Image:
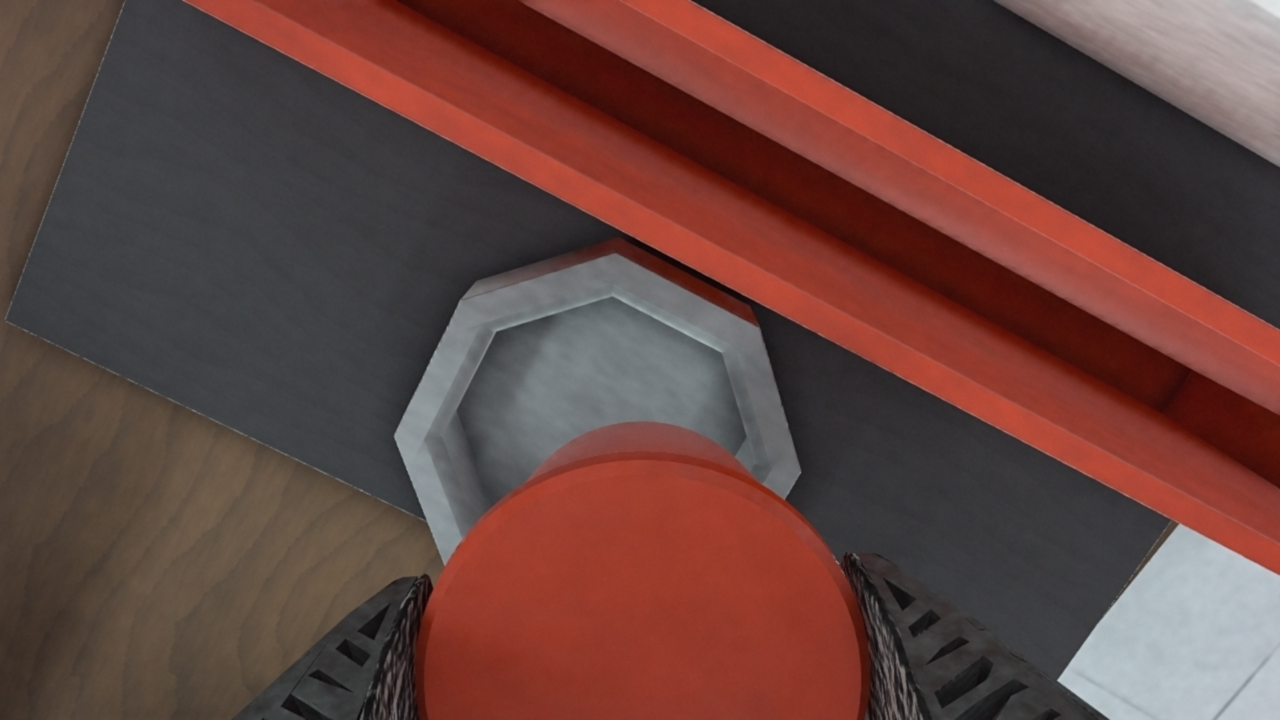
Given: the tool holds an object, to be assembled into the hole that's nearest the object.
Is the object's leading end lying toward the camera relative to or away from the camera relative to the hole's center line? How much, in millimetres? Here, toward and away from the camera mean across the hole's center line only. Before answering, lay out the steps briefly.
Leading end at (641, 552), hole at (597, 454)
Gap along the axis ≈ 26.0 mm
Pushed straight in, it lands at (642, 472)
Its miss has a component of 15.6 px away from the camera
Scale that way ≈ 6.57 px/mm
Offset = 15.6 / 6.57 = 2.4 mm
Final answer: 2.4 mm away
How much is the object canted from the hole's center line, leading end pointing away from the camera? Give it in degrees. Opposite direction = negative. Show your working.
Leading end at (641, 552)
30 mm back along its center line: (642, 665)
If it were straight, that would be at (640, 695)
The difference has a component of 29.4 px toward the camera
At about 9.73 px/mm, that's 29.4 / 9.73 = 3.0 mm
Its tail end leans asin(3.0 / 30) = 6° that way, so its leading end points away from the camera
Final answer: 6
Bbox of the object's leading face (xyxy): [506, 419, 777, 679]
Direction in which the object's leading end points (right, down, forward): [0.00, -0.16, 0.99]
